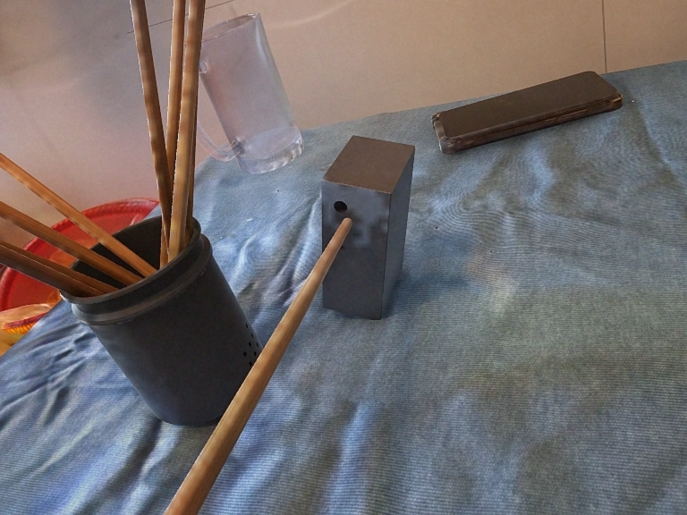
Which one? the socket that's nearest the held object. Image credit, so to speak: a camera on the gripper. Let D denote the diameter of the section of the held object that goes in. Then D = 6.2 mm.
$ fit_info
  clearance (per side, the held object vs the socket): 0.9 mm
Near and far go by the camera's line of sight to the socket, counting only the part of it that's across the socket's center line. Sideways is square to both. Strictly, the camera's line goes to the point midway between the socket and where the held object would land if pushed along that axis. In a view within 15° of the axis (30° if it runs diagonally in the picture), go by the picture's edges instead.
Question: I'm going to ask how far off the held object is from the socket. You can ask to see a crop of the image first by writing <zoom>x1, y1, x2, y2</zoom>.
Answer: <zoom>300, 180, 400, 280</zoom>
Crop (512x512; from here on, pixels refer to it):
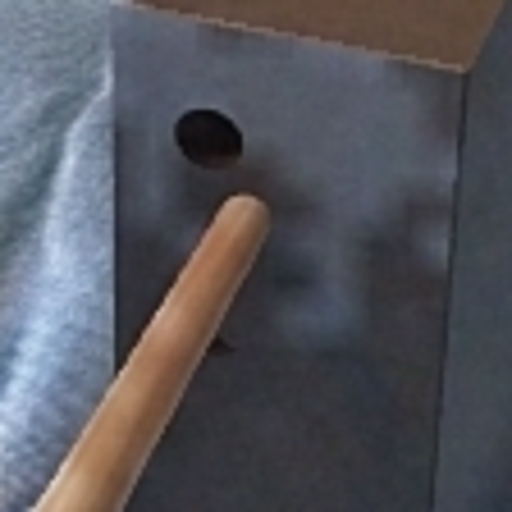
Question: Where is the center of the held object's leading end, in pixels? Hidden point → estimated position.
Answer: x=248, y=214
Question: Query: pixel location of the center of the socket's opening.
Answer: x=209, y=139
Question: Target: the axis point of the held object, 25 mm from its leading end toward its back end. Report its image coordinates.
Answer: x=193, y=310
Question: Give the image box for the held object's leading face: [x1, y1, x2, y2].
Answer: [223, 190, 273, 238]
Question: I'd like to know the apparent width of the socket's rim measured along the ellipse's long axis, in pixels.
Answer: 73 px
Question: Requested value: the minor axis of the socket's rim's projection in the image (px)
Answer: 57 px
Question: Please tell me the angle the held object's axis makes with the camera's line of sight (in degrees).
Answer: 26.8°
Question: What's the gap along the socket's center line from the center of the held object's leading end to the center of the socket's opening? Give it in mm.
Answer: 2.6 mm
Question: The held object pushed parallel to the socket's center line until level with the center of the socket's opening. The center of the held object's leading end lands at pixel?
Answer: x=255, y=201
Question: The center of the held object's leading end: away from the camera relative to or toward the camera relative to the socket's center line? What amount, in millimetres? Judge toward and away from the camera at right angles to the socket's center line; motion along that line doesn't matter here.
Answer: away, 4.1 mm
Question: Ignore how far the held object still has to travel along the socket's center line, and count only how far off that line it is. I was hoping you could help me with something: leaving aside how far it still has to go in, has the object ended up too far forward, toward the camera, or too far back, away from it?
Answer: back
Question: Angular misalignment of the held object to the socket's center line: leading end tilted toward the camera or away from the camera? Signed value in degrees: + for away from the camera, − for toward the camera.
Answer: 12.2
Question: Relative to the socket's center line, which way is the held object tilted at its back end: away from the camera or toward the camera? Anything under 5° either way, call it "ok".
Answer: toward
